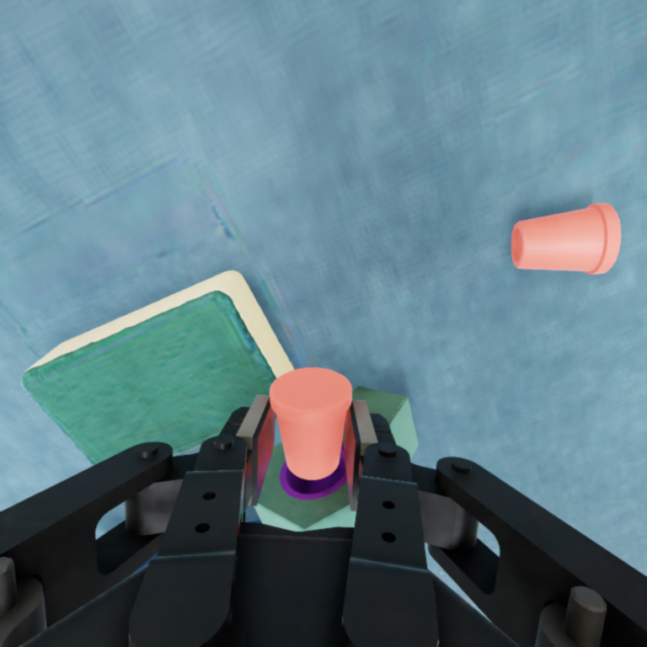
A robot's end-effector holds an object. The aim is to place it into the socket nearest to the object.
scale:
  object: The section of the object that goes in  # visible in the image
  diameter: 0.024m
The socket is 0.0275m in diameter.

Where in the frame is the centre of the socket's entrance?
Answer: (316, 467)
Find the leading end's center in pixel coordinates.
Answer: (313, 461)
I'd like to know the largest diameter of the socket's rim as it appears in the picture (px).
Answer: 65 px
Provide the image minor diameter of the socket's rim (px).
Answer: 46 px
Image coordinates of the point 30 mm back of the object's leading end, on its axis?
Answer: (311, 396)
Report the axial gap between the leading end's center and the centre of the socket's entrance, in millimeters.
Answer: 14.2 mm
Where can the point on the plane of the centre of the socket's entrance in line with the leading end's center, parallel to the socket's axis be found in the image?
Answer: (322, 487)
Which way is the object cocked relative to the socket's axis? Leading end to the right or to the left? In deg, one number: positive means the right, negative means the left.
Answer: -14.3
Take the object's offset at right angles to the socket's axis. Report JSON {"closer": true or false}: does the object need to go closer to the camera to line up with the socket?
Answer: {"closer": false}
